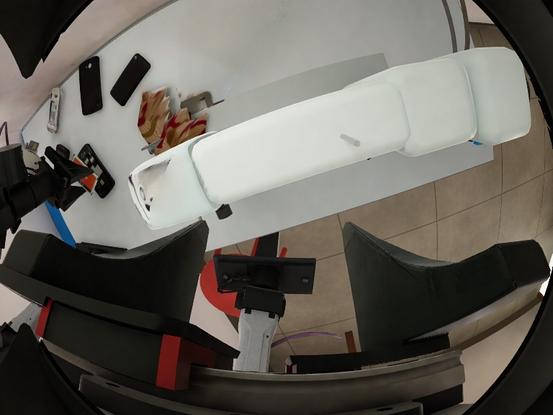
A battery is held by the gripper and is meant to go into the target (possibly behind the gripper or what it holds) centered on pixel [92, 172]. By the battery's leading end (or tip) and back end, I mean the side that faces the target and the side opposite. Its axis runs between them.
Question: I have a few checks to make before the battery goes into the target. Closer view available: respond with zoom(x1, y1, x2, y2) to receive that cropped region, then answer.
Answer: zoom(40, 110, 140, 210)
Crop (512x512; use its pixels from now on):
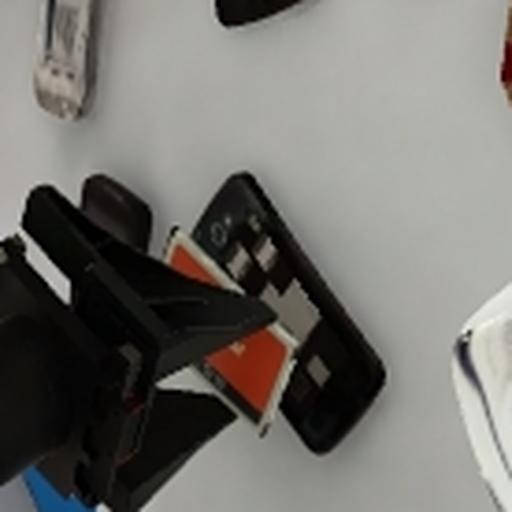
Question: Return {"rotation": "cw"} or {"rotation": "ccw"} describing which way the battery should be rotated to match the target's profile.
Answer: {"rotation": "cw"}
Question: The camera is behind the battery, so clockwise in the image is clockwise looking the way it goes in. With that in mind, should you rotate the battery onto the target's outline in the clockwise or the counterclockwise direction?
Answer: Rotate it in the clockwise direction.
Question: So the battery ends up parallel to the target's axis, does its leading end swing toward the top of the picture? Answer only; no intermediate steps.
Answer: no
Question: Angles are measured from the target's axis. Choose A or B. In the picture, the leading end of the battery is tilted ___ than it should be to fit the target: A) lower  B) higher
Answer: B
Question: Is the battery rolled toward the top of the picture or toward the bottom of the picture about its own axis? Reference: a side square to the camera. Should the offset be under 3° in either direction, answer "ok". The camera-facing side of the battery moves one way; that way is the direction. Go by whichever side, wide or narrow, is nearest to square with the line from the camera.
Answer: up
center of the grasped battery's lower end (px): [220, 331]
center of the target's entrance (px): [271, 319]
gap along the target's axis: 34.4 mm
